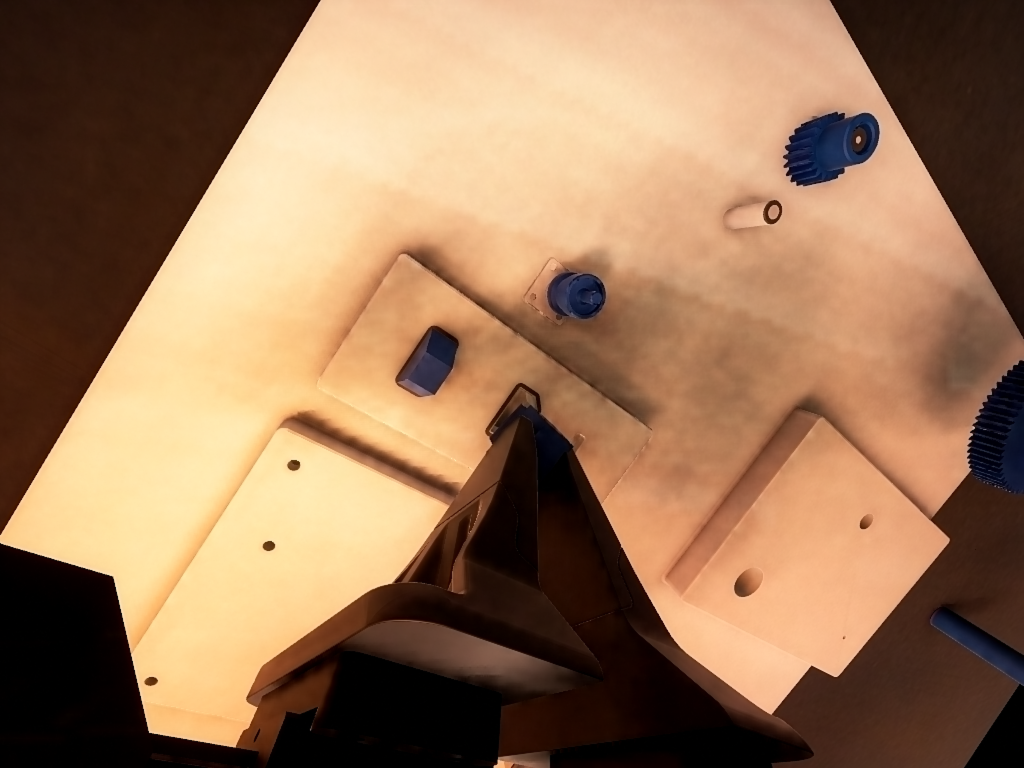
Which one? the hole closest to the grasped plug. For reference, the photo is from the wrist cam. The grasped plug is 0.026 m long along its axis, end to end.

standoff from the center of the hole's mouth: 3.7 mm
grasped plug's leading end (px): (513, 427)
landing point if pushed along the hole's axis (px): (510, 423)
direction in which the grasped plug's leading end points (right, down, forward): [-0.25, -0.27, 0.93]
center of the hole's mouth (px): (516, 416)
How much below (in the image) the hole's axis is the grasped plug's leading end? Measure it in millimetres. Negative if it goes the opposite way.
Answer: 2.5
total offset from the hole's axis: 3.4 mm
